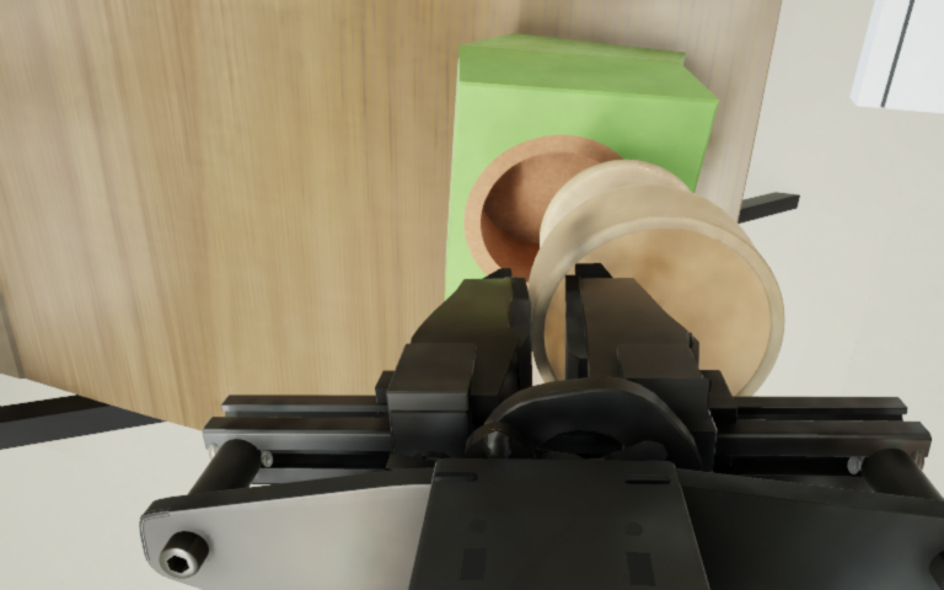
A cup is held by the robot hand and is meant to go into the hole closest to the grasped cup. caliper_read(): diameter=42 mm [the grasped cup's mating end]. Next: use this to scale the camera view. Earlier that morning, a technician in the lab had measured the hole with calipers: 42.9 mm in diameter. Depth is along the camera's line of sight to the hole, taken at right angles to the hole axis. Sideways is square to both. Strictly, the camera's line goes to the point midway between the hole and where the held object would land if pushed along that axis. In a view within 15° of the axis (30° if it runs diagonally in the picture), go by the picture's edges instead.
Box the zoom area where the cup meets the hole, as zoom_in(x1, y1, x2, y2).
zoom_in(370, 0, 770, 400)
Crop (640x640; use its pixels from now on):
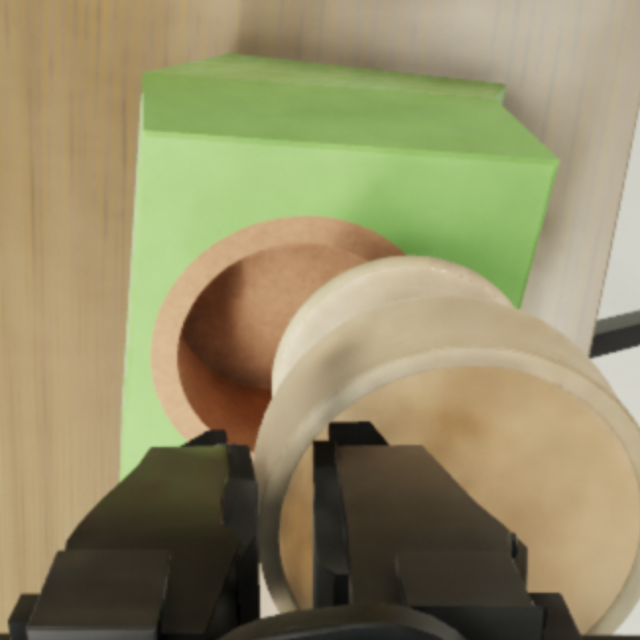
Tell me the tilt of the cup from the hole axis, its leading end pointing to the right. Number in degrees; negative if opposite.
2
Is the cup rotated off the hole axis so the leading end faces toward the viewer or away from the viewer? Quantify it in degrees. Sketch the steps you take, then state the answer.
If it were straight, the cup would be seen about 30° from end-on
It's seen about 20° from end-on
Its rear end leans 30 - 20 = 10° toward the viewer, so its leading end points away from the viewer
Answer: 10 degrees away
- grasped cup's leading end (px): (400,382)
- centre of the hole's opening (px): (295,356)
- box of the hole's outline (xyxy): [177, 243, 413, 457]
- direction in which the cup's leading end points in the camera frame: [0.08, -0.40, 0.91]
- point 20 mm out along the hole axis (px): (309,410)
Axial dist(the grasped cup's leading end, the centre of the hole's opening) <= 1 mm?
no
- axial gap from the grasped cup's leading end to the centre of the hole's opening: 21.0 mm
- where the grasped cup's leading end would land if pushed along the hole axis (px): (377,328)
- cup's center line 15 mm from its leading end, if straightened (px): (420,428)
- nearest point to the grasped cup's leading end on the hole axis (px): (310,412)
